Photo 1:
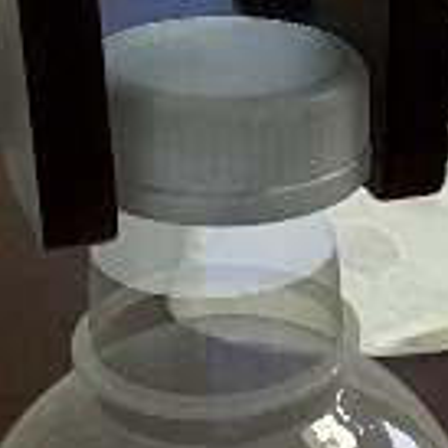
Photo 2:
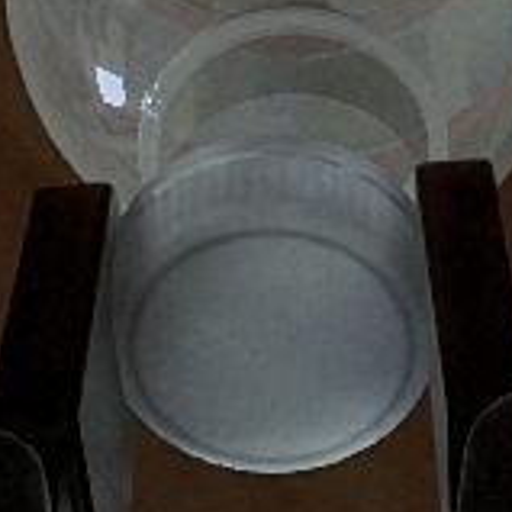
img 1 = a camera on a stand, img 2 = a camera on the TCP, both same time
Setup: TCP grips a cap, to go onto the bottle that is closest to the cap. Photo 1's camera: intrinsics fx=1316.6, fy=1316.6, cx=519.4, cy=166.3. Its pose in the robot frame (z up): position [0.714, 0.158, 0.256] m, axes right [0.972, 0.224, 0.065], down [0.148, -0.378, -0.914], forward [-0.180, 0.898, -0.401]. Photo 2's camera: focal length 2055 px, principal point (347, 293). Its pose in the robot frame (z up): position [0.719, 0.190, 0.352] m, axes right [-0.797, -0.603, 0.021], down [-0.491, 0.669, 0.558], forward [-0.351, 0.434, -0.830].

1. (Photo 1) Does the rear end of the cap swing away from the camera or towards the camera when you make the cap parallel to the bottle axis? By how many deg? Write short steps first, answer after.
If it were straight, the cap would be seen about 66° from end-on
It's seen about 66° from end-on
Its rear end leans 66 - 66 = 0°
Answer: 0°

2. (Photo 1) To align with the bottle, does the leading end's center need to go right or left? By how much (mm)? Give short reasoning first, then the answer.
Leading end at (227, 165), bottle at (215, 238)
Gap along the axis ≈ 7.1 mm
Pushed straight on, it lands at (229, 228)
Its miss has a component of 13.8 px right
Scale that way ≈ 9.99 px/mm
Offset = 13.8 / 9.99 = 1.4 mm
Answer: left, 1.4 mm

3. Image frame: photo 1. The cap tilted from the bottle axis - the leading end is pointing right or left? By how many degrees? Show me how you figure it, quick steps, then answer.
Leading end at (227, 165)
10 mm back along its center line: (225, 72)
If it were straight, that would be at (225, 72)
The difference has a component of 0.3 px right
At about 10.41 px/mm, that's 0.3 / 10.41 = 0.0 mm
Its rear end leans asin(0.0 / 10) = 0° that way
Answer: 0°

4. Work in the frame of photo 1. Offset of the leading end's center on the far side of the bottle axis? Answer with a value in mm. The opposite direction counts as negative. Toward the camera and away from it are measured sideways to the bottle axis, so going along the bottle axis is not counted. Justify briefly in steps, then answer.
Photo 1: leading end at (227, 165), bottle at (215, 238)
Photo 2: leading end at (273, 273), bottle at (293, 212)
Let g be the gap along the axis, d the offset away from photo 1's camera, and s the offset to the right in photo 1
s ≈ 1.4 mm
In photo 1 it looks 7.4 mm out along the axis: 0.89 g + 0.45 d = 7.4
In photo 2 it looks 5.4 mm out along the axis: 0.53 g + 0.84 d - 0.16 s = 5.4
Solving: g = 7.2 mm, d = 2.1 mm
Answer: +2.1
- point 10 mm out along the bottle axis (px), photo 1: (213, 148)
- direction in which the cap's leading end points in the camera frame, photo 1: [-0.07, 0.91, 0.40]
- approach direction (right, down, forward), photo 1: [-0.06, 0.91, 0.40]
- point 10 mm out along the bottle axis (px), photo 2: (293, 273)
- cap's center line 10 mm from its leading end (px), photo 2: (271, 339)
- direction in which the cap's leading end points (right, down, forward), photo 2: [-0.02, -0.56, 0.83]
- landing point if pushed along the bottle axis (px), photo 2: (273, 231)
